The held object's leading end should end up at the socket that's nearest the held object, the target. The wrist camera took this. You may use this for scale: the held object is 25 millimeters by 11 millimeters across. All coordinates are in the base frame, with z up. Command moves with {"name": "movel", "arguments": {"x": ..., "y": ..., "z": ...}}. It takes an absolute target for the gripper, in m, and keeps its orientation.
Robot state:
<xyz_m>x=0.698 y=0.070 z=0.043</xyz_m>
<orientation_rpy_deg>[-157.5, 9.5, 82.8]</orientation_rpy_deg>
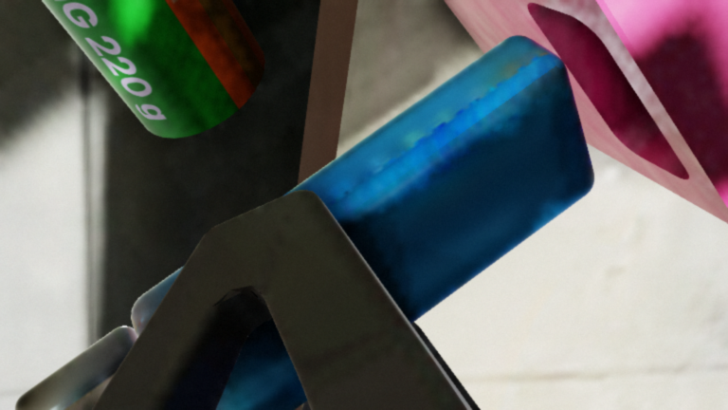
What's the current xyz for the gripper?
x=0.698 y=0.070 z=0.043
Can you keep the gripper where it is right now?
{"name": "movel", "arguments": {"x": 0.698, "y": 0.070, "z": 0.043}}
